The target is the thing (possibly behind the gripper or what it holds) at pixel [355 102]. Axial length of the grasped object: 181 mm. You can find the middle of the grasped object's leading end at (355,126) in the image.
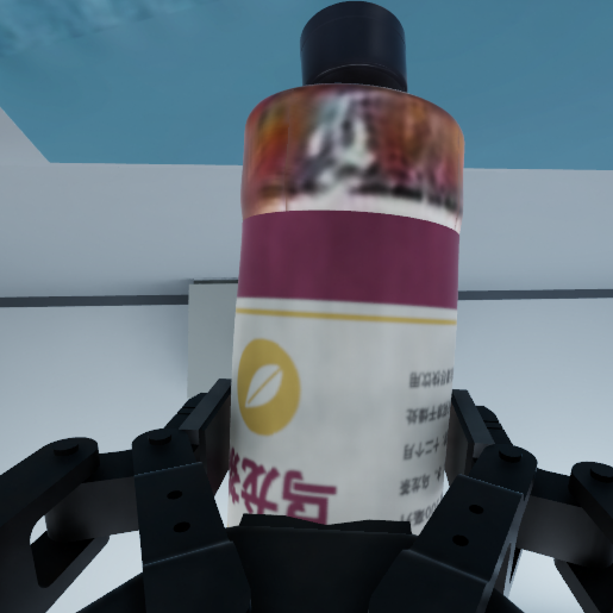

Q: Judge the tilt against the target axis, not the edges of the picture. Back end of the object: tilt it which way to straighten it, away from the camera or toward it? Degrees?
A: Toward the camera, 12°
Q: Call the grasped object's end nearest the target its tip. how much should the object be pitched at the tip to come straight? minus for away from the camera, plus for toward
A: -12°
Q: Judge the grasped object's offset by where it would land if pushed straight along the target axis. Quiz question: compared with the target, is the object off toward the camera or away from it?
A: Away from it
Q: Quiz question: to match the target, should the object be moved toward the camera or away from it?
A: Toward it
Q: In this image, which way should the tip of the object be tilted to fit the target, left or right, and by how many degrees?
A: Left, 6 degrees
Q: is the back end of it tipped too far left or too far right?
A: left
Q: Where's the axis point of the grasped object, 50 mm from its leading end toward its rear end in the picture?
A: (345,297)
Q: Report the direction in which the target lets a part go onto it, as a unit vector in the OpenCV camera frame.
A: [-0.04, -0.99, 0.16]
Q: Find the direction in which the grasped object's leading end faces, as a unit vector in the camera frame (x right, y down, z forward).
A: [0.06, -1.00, -0.06]
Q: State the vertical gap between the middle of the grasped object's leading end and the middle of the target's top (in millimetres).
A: 6 mm
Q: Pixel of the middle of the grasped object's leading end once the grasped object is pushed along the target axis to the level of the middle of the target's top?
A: (354,108)
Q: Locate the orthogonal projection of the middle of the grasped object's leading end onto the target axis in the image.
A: (356,120)
